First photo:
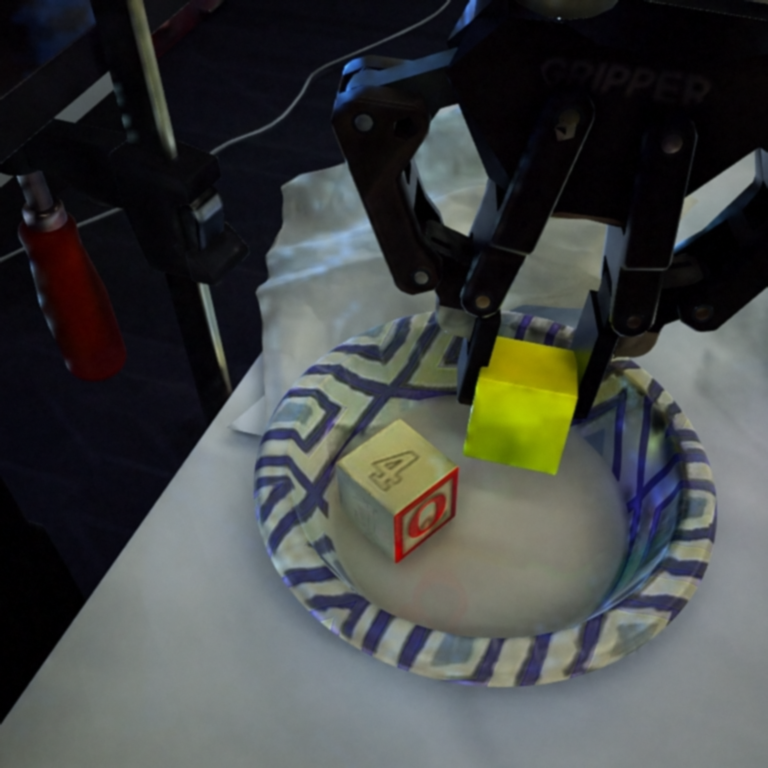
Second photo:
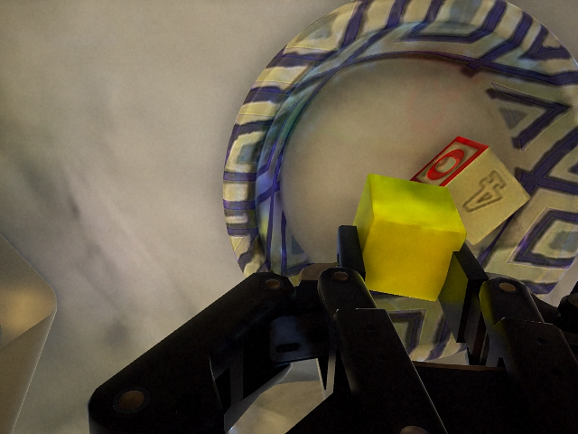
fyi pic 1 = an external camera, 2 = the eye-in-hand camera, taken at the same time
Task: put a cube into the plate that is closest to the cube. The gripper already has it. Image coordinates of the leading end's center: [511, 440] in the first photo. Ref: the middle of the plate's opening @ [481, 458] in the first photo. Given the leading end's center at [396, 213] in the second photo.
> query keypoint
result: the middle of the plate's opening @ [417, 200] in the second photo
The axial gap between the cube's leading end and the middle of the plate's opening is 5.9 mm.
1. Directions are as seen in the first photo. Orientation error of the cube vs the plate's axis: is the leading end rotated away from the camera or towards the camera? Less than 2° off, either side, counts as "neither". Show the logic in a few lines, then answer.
If it were straight, the cube would be seen about 40° from end-on
It's seen about 57° from end-on
Its back end leans 57 - 40 = 17° away from the camera, so its leading end points towards the camera
So: towards
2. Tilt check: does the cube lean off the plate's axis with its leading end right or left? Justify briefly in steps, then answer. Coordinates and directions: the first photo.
Leading end at [511, 440]
20 mm back along its center line: [523, 389]
If it were straight, that would be at [517, 399]
The difference has a component of 5.5 px right
At about 3.22 px/mm, that's 5.5 / 3.22 = 1.7 mm
Its back end leans asin(1.7 / 20) = 5° that way, so its leading end points left
So: left
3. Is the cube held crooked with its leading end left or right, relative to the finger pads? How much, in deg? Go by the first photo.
0°
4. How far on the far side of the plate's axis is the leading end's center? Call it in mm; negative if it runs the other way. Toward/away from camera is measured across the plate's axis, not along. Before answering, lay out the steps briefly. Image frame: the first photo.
The first photo: leading end at [511, 440], plate at [481, 458]
The second photo: leading end at [396, 213], plate at [417, 200]
Let g be the gap along the axis, d the offset away from the first photo's camera, and s the offset to the right in the first photo
s ≈ 9.2 mm
In the first photo it looks 7.1 mm out along the axis: 0.62 g + 0.78 d - 0.02 s = 7.1
In the second photo it looks 8.8 mm across the axis (down is positive): 0.85 d + 0.52 s = 8.8
Solving: g = 5.8 mm, d = 4.7 mm
So: 4.7
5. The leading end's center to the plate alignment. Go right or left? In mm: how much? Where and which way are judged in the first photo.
left, 9.2 mm
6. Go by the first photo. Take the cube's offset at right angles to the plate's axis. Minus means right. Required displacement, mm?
9.2 mm
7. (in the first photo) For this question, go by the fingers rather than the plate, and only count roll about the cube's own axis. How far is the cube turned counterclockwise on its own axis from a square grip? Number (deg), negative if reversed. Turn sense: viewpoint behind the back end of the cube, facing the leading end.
-9
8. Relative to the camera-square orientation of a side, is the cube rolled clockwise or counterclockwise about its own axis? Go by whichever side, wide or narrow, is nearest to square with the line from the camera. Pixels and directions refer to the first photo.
counterclockwise
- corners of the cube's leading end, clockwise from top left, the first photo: [471, 408], [557, 425], [556, 476], [462, 456]
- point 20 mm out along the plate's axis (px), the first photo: [485, 419]
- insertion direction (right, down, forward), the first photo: [0.02, 0.68, 0.73]
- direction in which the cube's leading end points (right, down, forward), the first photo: [-0.12, 0.85, 0.52]
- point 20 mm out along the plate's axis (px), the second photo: [435, 215]
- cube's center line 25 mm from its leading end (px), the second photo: [405, 254]
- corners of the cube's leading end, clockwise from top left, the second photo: [367, 172], [448, 186], [422, 250], [348, 237]
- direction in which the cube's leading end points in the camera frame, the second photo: [0.08, -0.55, 0.83]
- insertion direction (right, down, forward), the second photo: [-0.05, -0.31, 0.95]
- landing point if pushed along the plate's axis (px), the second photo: [392, 208]
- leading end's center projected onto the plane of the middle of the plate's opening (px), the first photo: [510, 451]
